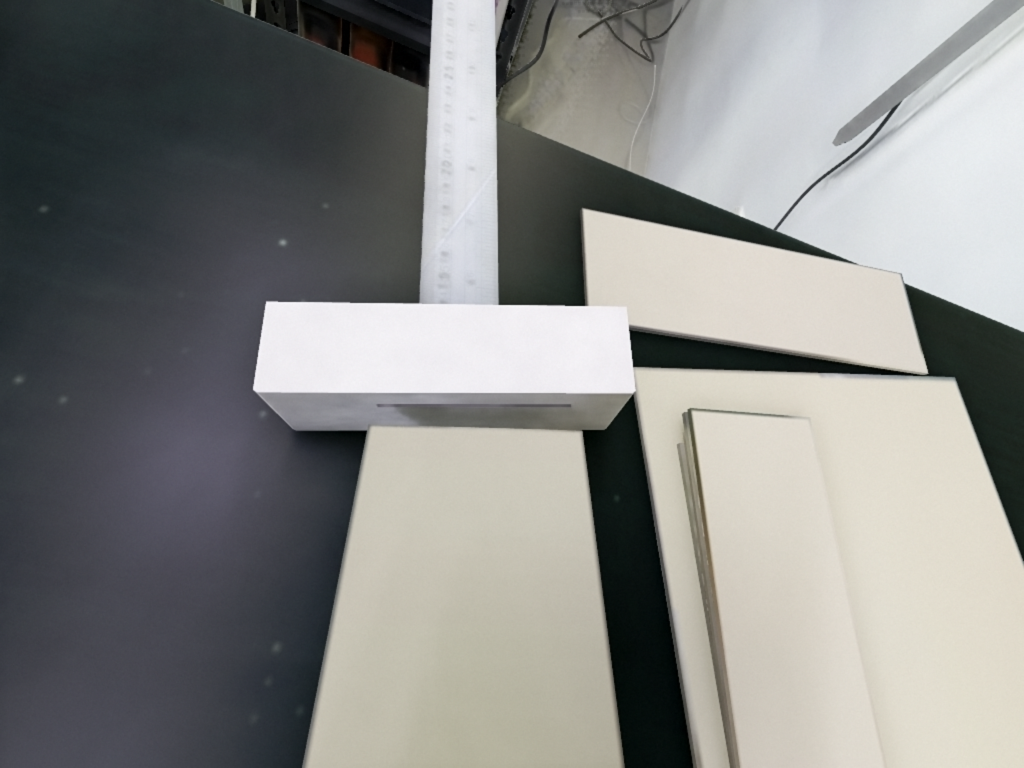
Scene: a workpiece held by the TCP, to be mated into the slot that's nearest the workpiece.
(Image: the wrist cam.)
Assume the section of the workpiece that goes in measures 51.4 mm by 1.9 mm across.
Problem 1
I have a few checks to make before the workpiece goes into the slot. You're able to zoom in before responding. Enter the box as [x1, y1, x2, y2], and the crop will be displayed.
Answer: [190, 190, 740, 740]
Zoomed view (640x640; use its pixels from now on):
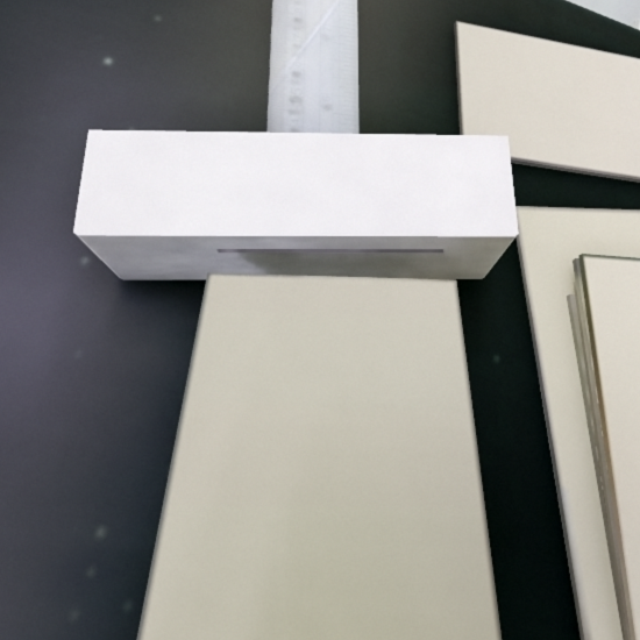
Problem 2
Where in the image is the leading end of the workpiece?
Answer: (333, 278)
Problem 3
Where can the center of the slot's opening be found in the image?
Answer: (332, 251)
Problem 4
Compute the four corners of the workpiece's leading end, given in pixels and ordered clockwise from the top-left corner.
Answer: (207, 271), (456, 279), (454, 285), (208, 277)
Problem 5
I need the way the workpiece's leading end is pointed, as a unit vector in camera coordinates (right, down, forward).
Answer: [-0.02, -0.74, 0.67]
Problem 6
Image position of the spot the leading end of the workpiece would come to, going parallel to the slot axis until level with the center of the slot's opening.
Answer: (333, 233)
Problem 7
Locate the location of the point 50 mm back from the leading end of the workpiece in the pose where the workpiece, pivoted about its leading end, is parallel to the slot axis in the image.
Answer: (333, 544)
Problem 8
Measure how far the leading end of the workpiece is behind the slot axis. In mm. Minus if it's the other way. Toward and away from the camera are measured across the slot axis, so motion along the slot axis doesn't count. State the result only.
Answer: -11.6
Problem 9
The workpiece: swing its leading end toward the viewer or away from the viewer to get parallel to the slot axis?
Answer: Toward
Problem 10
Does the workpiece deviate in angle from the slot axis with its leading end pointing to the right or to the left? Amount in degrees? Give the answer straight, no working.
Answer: Right, 1°
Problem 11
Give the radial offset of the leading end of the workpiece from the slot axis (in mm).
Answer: 11.6 mm
